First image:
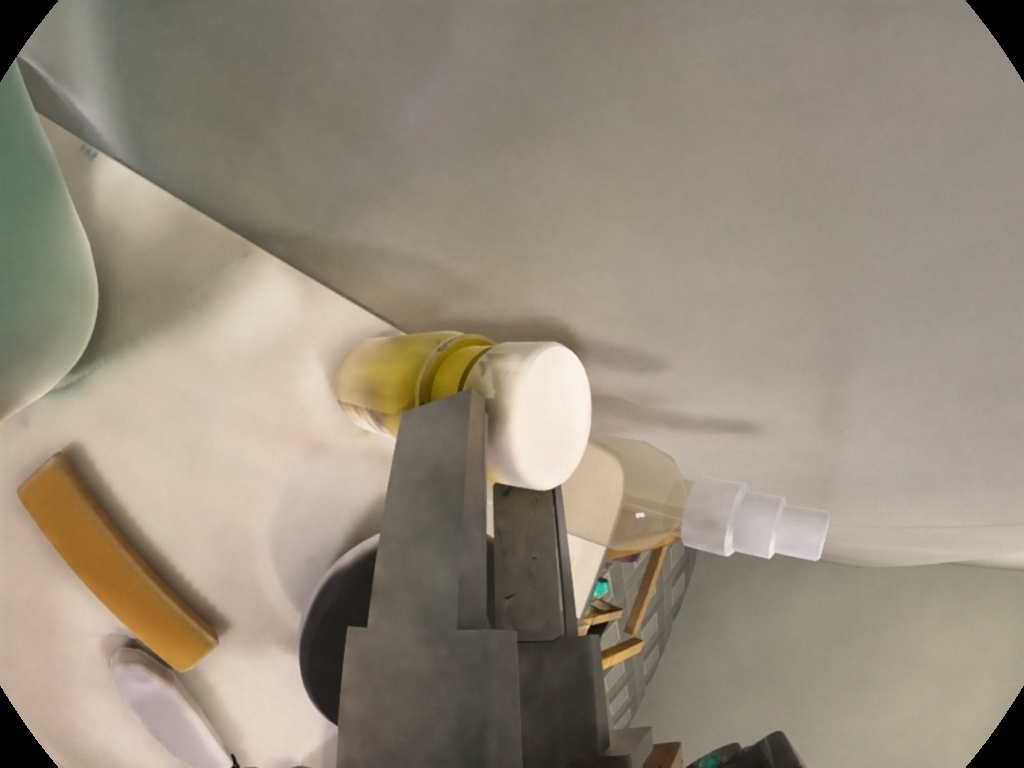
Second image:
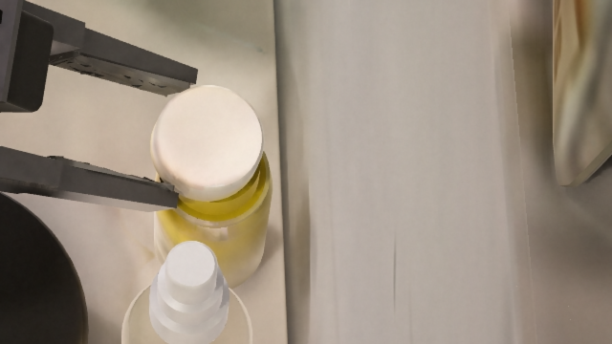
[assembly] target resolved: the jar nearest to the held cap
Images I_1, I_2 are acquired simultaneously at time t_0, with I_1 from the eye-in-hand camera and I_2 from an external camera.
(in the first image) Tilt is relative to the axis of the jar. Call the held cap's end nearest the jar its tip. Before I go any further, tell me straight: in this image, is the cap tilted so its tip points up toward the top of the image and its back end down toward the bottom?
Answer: No
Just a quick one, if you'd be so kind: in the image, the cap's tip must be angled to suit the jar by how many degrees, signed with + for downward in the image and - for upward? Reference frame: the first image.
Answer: -3°
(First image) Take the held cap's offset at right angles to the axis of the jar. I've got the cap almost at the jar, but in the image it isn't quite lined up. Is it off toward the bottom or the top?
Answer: bottom
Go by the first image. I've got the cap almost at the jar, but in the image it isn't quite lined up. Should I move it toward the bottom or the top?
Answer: top
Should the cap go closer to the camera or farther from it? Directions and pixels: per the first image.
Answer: Farther
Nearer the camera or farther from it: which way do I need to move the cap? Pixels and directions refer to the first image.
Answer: Farther from it.
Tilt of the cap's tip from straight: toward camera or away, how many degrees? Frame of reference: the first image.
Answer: Toward, 9°
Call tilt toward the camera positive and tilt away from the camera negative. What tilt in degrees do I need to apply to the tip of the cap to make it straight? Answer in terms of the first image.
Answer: -9°
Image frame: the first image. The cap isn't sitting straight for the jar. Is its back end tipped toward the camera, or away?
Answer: Away
